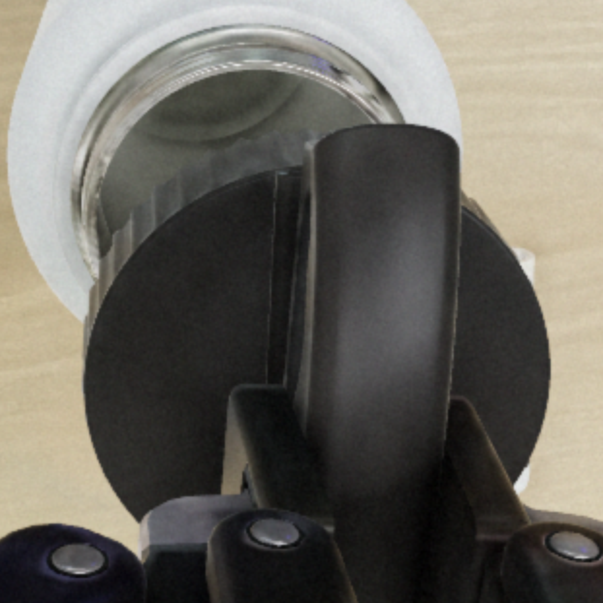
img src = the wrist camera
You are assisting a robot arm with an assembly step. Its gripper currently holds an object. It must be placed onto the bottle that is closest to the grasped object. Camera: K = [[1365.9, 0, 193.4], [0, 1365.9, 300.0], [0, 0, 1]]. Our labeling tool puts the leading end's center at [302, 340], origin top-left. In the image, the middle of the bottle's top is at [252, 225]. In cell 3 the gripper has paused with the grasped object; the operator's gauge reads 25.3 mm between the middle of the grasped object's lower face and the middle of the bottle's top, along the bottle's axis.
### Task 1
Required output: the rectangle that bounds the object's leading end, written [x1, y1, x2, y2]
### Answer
[84, 128, 519, 532]
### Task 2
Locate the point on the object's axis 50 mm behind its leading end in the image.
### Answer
[347, 487]
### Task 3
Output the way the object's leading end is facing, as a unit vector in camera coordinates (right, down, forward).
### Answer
[-0.04, -0.34, 0.94]
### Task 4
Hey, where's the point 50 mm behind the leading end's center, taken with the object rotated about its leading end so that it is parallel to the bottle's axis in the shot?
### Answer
[352, 495]
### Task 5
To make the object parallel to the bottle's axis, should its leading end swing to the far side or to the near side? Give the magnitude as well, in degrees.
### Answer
near side, 1 degree
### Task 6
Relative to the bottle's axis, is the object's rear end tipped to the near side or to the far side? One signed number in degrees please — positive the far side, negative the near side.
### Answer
-1
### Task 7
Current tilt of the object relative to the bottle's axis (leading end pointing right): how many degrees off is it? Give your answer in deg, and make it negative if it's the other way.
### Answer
0
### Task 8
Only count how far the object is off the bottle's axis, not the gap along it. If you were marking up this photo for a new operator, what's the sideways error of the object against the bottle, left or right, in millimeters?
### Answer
Right, 2.4 mm
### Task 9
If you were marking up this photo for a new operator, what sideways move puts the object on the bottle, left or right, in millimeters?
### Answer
Left, 2.4 mm
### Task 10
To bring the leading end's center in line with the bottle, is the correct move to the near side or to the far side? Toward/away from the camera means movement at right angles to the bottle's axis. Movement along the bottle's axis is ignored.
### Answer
near side
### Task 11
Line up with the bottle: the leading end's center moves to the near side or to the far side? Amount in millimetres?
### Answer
near side, 12.3 mm
